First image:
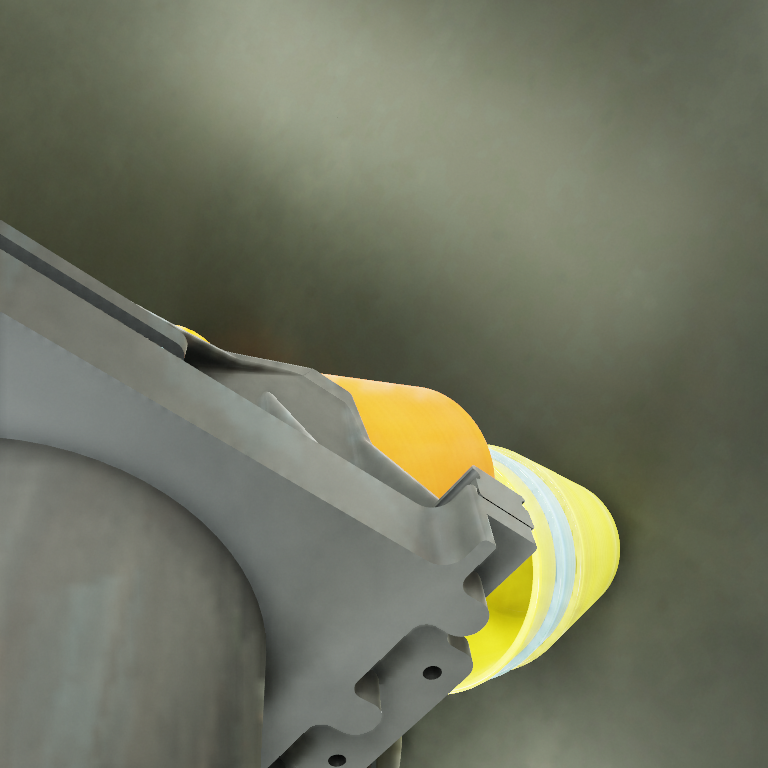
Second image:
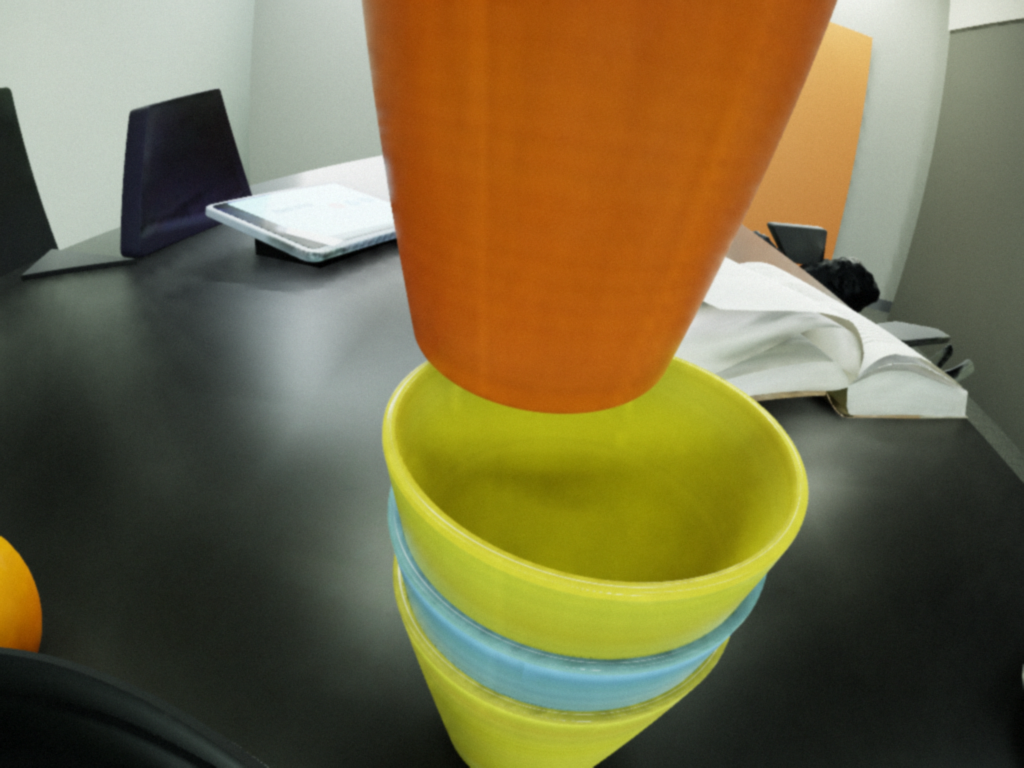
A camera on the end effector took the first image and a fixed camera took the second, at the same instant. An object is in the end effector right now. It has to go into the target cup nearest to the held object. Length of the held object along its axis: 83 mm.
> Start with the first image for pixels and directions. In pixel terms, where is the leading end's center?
(418, 475)

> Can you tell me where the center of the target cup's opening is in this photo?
(421, 565)

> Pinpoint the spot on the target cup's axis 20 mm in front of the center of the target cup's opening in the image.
(388, 569)

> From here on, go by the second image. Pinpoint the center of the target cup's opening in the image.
(605, 422)

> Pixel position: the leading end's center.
(543, 330)

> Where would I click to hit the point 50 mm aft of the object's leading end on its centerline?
(577, 94)

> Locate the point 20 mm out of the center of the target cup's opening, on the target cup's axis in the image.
(626, 319)

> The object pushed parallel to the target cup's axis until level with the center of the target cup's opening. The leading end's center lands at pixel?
(539, 355)

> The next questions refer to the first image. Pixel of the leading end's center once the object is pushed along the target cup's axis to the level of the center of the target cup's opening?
(427, 475)

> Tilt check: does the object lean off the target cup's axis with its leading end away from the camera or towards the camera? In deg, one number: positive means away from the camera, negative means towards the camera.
-5.5

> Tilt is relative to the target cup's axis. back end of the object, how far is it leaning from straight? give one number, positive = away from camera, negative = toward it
+5.5°

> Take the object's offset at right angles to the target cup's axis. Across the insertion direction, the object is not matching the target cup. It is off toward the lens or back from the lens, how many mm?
Toward the lens, 4.0 mm.

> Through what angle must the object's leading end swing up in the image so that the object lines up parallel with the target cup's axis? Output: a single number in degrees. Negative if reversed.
-9.3

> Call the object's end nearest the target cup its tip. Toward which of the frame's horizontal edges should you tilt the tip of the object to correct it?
Toward the bottom edge

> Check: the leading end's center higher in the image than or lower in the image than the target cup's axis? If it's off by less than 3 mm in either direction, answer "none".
higher

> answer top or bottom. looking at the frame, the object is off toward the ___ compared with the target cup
top

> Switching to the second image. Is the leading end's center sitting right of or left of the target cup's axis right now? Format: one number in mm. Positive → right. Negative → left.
-14.9

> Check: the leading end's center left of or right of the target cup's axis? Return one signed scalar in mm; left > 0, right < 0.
14.9

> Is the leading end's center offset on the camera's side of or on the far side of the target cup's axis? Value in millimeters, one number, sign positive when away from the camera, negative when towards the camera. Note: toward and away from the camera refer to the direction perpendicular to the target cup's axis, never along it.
23.3

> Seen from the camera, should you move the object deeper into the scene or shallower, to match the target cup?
Shallower
